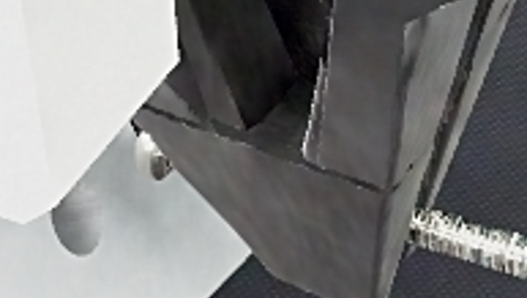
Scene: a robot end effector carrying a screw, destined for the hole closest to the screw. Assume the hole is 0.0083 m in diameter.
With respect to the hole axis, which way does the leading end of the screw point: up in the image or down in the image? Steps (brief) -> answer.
Leading end at [144, 140]
30 mm back along its center line: [416, 224]
If it were straight, that would be at [402, 85]
The difference has a component of 140.1 px down in the image
At about 10.61 px/mm, that's 140.1 / 10.61 = 13.2 mm
Its rear end leans asin(13.2 / 30) = 26° that way, so its leading end points up in the image
=> up

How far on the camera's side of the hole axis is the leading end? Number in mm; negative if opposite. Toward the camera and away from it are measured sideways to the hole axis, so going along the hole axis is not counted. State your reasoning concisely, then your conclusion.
Leading end at [144, 140], hole at [76, 215]
Gap along the axis ≈ 5.3 mm
Pushed straight in, it lands at [103, 149]
Its miss has a component of 39.6 px farther from the camera
Scale that way ≈ 5.94 px/mm
Offset = 39.6 / 5.94 = 6.7 mm
=> -6.7

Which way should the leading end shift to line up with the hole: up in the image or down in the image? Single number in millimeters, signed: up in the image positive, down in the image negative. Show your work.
Leading end at [144, 140], hole at [76, 215]
Gap along the axis ≈ 5.3 mm
Pushed straight in, it lands at [103, 149]
Its miss has a component of 59.1 px up in the image
Scale that way ≈ 9.86 px/mm
Offset = 59.1 / 9.86 = 6.0 mm
=> -6.0

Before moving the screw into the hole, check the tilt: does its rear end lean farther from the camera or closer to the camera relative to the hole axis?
farther

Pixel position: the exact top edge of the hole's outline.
[68, 174]

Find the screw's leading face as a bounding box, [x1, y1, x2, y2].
[127, 107, 160, 173]

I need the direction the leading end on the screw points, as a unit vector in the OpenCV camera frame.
[-0.90, -0.30, 0.32]
